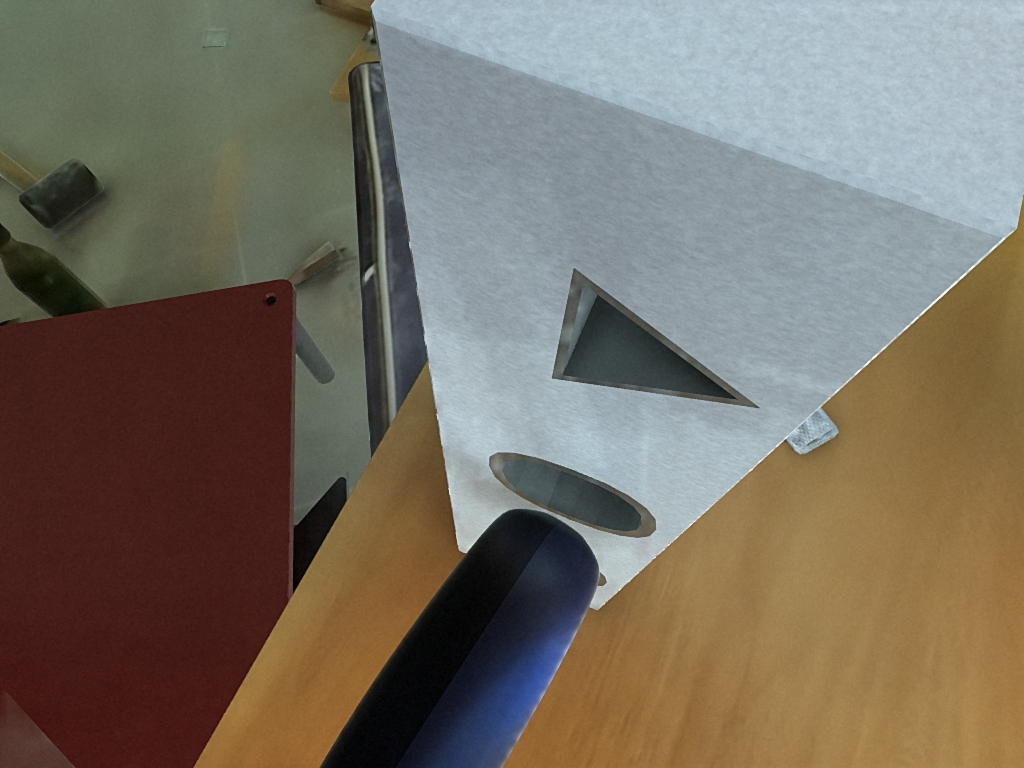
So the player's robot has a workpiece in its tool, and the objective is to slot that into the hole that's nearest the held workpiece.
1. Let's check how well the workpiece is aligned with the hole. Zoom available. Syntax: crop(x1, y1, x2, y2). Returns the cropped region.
crop(280, 258, 790, 768)
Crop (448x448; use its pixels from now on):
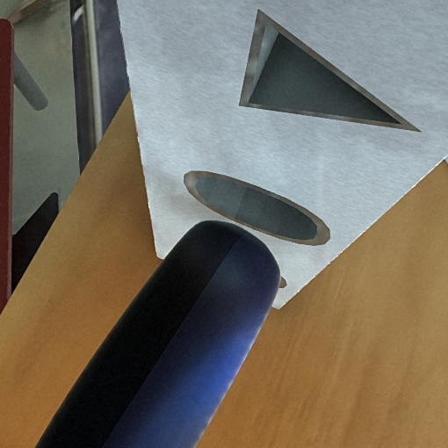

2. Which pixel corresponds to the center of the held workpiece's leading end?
(247, 236)

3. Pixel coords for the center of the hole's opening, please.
(255, 209)

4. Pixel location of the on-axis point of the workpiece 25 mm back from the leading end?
(196, 319)

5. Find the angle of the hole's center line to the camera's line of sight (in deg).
74.1

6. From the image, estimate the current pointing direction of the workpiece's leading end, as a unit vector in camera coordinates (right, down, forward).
[0.54, -0.78, 0.31]

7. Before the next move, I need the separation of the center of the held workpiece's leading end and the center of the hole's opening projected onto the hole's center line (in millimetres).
6

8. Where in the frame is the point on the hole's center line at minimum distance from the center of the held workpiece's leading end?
(246, 230)

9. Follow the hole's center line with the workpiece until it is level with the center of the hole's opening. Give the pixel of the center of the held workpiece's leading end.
(255, 215)

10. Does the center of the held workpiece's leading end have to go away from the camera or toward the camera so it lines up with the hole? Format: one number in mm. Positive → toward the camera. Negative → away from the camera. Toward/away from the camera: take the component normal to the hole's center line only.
5

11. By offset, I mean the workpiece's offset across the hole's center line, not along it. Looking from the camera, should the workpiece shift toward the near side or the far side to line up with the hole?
Near side

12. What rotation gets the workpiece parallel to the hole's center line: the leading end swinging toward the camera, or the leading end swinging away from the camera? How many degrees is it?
1.9° away

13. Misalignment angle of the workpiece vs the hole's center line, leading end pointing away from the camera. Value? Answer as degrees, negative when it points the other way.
-1.9

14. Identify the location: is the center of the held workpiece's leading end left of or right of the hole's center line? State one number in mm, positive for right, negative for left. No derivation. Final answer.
1

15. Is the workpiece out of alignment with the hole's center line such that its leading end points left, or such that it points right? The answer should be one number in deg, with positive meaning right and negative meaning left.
9.9

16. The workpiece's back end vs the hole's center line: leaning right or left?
left
